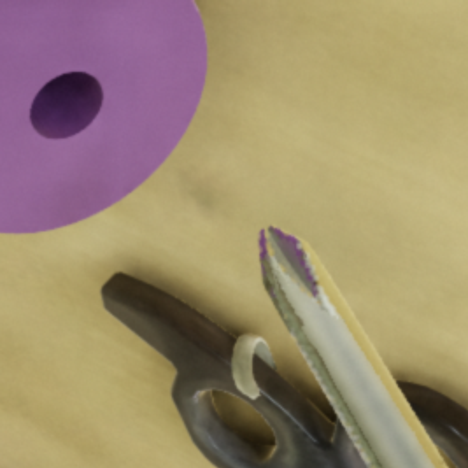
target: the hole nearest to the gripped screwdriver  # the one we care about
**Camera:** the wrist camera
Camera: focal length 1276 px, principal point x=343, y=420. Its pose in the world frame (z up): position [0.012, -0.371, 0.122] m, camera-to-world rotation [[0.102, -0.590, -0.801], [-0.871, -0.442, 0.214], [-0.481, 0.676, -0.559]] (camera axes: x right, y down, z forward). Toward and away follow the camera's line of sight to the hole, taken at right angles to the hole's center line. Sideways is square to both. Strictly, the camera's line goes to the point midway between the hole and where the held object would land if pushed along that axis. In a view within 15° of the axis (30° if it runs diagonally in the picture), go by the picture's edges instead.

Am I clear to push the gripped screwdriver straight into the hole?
Not yet. Swing the gripped screwdriver's tail end 8° right, pivoting on its leading end. Move the gripped screwdriver 7.5 mm left and 4.2 mm toward the camera. Then slide it straight in.
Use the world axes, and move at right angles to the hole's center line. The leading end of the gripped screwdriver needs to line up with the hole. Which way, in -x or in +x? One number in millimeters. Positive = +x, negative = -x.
0.2
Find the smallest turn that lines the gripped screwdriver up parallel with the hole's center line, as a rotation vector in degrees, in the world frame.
[7, 1, 2]
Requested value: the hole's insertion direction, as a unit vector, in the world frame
[0.00, 0.89, -0.45]
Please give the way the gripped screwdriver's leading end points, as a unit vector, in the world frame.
[0.05, 0.83, -0.56]
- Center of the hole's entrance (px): x=67, y=106
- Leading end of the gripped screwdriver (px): x=267, y=233
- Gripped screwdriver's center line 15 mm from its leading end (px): x=336, y=348
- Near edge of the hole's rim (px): x=46, y=83
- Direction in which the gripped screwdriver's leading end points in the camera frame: [-0.45, -0.77, 0.45]
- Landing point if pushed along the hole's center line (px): x=140, y=82
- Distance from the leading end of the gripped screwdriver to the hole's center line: 8.6 mm
